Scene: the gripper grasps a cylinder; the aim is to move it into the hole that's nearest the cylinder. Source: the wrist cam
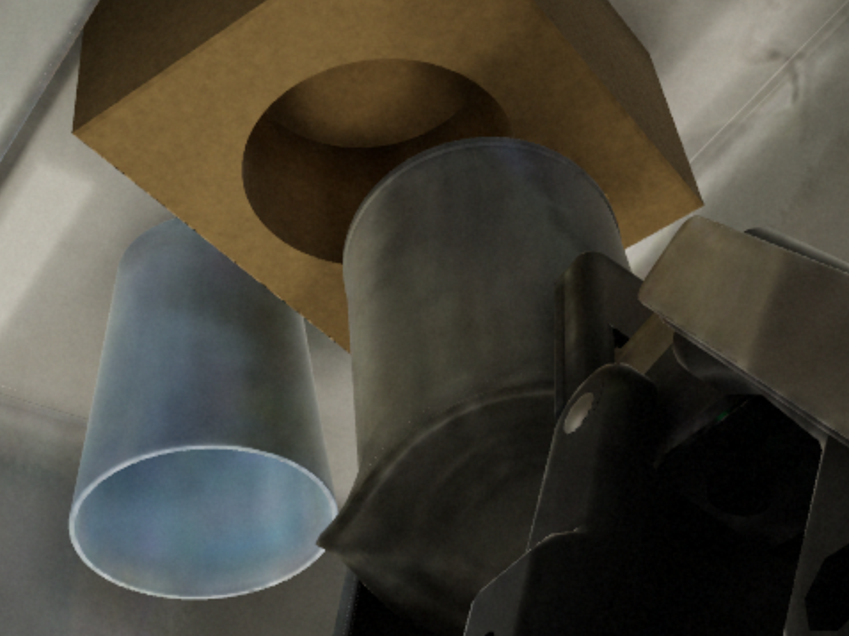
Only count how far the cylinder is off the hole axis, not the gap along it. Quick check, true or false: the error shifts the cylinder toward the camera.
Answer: False

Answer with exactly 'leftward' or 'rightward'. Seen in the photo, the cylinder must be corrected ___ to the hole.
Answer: leftward

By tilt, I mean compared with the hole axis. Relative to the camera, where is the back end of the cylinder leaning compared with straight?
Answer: Toward the camera

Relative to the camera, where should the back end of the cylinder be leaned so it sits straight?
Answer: Away from the camera
